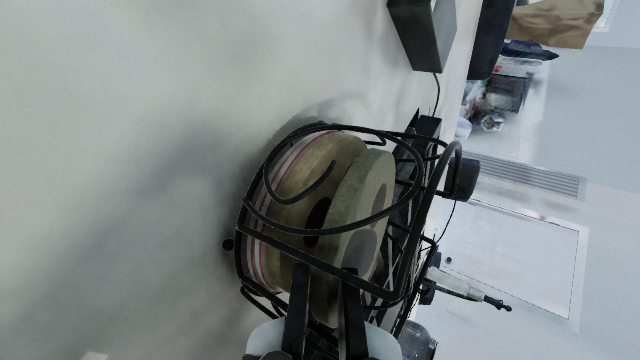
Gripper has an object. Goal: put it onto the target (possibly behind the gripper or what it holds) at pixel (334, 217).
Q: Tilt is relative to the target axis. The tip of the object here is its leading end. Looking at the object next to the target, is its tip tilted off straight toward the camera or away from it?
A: Its tip is tilted off toward the camera.
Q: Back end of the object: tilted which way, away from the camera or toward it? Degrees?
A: Away from the camera, 3°
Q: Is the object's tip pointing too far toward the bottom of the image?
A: Yes
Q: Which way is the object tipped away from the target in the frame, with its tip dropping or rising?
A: dropping
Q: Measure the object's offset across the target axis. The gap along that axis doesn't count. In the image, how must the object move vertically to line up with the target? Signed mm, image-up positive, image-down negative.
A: +4.2 mm
